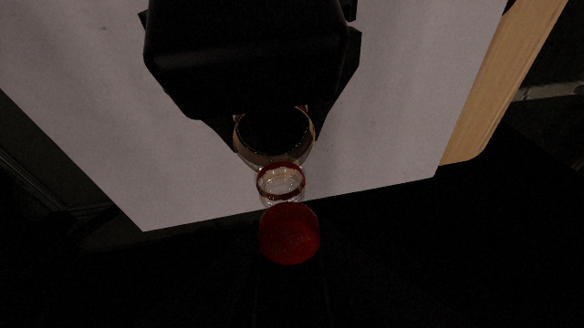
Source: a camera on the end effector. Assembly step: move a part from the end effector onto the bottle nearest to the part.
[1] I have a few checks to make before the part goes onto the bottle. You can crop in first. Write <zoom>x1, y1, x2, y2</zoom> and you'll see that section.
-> <zoom>250, 160, 360, 270</zoom>
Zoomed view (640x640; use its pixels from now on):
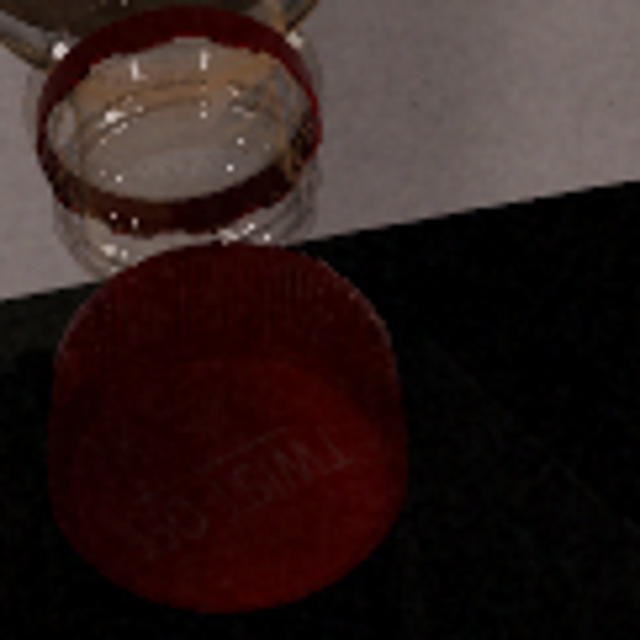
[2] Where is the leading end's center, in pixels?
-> (224, 382)
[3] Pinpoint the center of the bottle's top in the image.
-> (193, 226)
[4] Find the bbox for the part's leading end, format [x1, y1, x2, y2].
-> [54, 237, 394, 512]
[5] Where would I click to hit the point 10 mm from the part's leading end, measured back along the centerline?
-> (228, 464)
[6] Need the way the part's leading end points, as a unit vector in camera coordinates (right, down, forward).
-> [-0.04, -0.41, 0.91]
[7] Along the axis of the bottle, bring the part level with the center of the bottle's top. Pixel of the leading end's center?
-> (199, 213)
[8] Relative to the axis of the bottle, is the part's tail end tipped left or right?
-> Left
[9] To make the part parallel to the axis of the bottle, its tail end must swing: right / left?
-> Right
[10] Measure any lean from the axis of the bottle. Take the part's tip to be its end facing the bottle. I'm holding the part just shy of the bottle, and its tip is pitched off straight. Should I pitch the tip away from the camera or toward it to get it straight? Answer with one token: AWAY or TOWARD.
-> TOWARD
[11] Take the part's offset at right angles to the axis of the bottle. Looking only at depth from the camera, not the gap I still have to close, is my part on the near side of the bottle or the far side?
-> It's on the near side.
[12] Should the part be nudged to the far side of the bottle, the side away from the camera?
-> Yes
